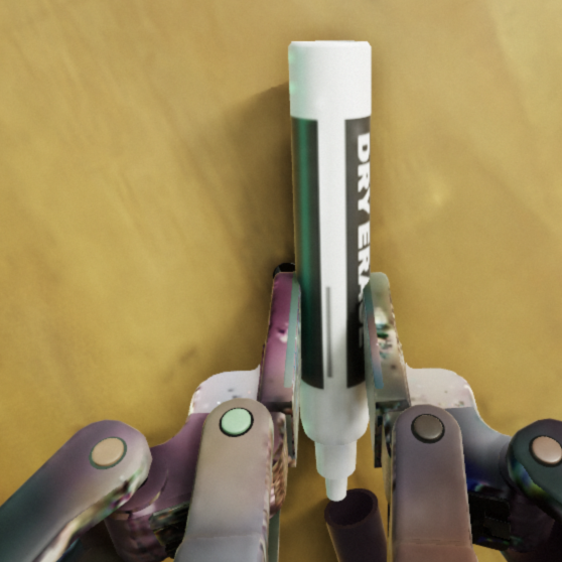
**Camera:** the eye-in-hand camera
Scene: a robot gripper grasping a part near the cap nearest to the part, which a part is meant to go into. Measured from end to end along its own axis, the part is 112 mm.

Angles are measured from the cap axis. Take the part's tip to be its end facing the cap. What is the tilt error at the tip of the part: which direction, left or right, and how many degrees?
Left, 12°

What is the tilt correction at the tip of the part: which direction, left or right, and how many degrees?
Right, 12°

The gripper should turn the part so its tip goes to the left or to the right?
So the tip goes to the right.

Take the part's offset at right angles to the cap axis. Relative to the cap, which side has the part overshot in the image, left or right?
Left

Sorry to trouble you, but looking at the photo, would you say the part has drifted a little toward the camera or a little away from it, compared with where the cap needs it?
toward

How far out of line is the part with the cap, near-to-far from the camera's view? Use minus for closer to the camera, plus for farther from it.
-0.6 mm

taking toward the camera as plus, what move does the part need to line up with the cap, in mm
-0.6 mm

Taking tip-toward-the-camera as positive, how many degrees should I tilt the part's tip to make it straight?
6 degrees

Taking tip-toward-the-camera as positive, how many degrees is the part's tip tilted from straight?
-6 degrees
